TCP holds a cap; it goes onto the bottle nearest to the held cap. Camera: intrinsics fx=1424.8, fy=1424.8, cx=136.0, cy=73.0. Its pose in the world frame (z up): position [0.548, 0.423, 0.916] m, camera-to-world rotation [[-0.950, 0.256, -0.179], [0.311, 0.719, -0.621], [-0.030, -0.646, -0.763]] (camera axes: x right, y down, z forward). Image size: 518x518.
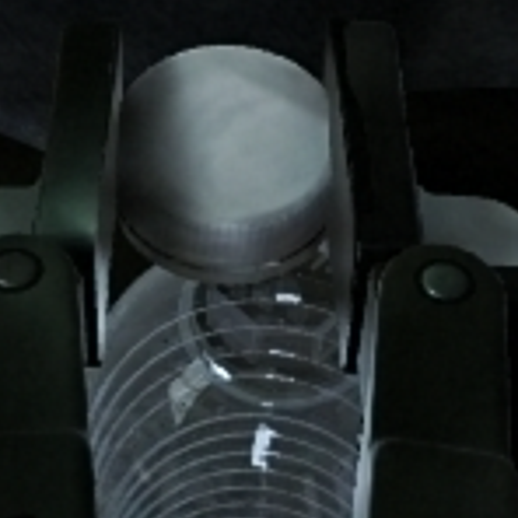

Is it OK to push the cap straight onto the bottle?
No. Move the cap 8 mm right and 3 mm away from the camera. Then push it straight on.
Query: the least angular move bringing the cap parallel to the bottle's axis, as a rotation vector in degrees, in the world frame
[0, 0, 0]
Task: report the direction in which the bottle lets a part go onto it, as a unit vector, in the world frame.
[0.00, 0.00, -1.00]
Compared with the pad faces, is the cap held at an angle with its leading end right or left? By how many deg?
1° right
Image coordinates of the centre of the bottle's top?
(285, 266)
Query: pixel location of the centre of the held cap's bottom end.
(225, 187)
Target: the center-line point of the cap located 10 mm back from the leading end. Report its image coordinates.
(226, 138)
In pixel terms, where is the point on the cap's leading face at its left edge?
(111, 179)
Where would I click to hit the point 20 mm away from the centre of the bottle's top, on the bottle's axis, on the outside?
(293, 180)
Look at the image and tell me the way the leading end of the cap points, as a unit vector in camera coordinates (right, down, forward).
[0.03, 0.64, 0.76]
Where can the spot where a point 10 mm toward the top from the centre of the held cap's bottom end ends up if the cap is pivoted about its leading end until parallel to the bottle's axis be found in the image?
(226, 138)
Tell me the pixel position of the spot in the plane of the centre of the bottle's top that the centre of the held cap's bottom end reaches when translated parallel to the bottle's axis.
(222, 282)
